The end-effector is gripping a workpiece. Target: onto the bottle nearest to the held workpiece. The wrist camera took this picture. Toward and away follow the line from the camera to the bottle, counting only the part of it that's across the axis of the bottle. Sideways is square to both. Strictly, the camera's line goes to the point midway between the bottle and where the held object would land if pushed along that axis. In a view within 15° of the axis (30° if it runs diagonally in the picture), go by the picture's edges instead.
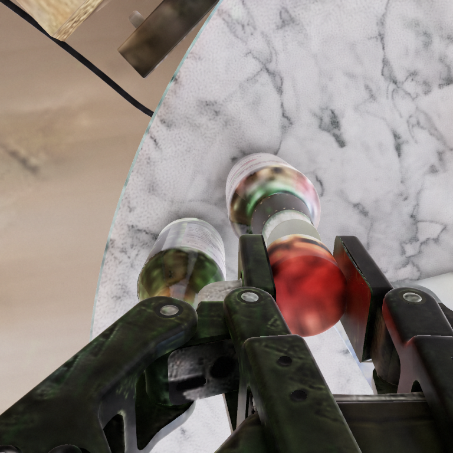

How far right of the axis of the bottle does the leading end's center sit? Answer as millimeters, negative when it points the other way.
-3.8
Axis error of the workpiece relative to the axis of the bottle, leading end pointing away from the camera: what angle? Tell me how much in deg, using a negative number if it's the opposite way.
-4
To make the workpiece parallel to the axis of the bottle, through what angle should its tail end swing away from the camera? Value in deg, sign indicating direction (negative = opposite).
-4
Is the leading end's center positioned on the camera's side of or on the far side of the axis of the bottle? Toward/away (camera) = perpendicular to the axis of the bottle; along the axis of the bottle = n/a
Camera's side
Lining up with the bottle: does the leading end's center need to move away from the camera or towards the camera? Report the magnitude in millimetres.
3.6 mm away
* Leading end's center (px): [295, 271]
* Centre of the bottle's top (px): [294, 246]
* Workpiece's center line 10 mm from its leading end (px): [301, 283]
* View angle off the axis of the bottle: 16°
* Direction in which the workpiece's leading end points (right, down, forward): [-0.04, -0.27, 0.96]
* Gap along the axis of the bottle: 39.6 mm
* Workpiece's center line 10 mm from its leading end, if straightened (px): [300, 281]
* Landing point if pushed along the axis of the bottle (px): [281, 242]
